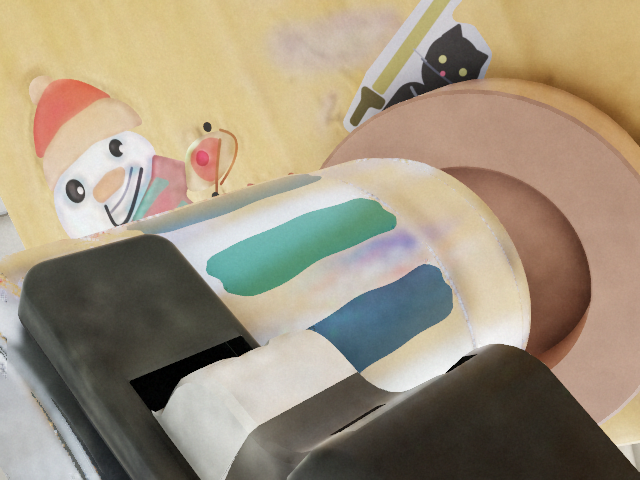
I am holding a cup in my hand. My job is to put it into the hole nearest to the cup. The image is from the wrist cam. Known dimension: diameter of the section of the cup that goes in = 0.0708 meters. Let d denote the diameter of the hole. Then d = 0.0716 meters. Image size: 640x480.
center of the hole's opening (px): (466, 282)
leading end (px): (414, 282)
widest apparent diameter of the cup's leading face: 260 px
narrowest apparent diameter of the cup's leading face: 193 px
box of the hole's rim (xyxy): [355, 167, 590, 390]
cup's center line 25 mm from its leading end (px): (352, 320)
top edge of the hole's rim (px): (473, 166)
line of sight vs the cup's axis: 42°
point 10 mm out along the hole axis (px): (458, 294)
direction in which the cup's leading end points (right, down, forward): [0.66, -0.32, 0.68]
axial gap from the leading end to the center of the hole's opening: 39 mm
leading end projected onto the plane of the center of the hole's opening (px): (452, 240)
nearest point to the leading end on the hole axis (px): (431, 332)
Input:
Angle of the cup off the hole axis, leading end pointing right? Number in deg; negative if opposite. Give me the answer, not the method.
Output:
18
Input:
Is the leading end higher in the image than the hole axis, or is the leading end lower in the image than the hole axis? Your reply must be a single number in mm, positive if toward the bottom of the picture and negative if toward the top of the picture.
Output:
-13
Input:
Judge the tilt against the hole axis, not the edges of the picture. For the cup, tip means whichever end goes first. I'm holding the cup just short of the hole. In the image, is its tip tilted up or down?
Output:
Up
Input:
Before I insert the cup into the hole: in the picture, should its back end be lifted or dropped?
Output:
Lifted
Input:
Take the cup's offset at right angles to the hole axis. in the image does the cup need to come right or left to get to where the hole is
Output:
right
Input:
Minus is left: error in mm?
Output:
-5 mm
